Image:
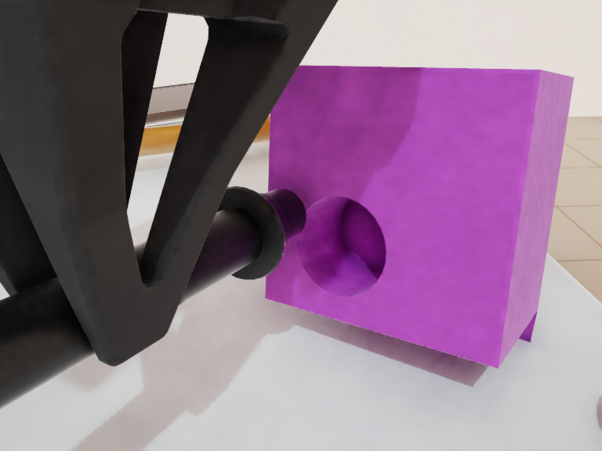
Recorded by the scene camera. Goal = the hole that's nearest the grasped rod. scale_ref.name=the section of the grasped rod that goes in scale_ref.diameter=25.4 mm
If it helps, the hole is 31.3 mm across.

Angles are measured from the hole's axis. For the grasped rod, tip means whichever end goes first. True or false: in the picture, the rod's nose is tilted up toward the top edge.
True
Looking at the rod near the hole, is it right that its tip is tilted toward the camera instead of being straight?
No
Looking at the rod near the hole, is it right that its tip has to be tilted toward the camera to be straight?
Yes
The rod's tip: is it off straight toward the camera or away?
Away, by 3°.
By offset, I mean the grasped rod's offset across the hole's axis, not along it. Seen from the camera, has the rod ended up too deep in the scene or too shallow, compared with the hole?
Too deep
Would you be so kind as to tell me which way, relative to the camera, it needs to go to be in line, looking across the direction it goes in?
Toward the camera
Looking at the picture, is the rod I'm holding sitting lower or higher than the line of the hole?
higher
